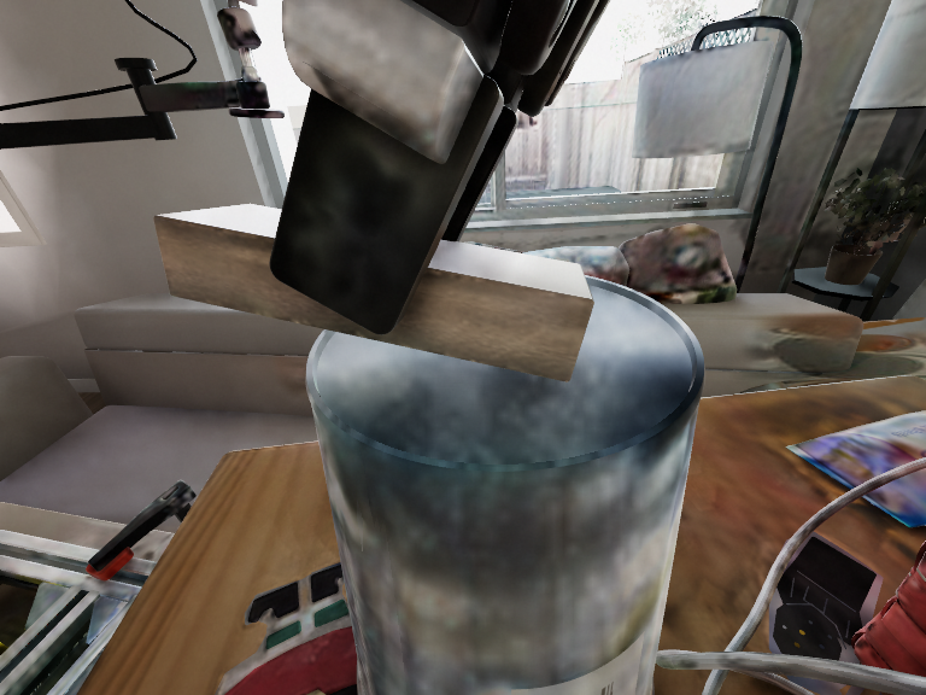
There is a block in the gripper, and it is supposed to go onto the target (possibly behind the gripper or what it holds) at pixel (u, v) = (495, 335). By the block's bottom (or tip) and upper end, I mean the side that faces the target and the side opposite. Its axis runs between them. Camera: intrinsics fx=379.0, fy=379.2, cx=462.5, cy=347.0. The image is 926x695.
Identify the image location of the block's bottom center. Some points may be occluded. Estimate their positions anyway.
[382, 314]

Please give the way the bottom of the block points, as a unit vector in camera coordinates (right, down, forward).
[-0.14, 0.88, 0.45]

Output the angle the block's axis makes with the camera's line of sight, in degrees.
67°

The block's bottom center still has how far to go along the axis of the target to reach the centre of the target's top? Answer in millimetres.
10 mm

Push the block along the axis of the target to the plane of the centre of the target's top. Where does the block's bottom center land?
[390, 353]

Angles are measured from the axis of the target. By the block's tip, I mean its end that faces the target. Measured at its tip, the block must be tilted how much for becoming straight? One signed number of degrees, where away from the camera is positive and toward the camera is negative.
+3°

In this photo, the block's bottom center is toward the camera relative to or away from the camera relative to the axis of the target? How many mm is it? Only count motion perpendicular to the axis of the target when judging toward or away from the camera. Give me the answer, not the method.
toward, 3 mm

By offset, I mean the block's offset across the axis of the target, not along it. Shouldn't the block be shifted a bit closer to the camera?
No

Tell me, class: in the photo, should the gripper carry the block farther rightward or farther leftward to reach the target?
It should carry it farther rightward.

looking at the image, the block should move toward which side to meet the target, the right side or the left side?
the right side

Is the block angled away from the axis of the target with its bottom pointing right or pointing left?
left

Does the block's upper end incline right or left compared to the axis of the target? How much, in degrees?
right, 12°
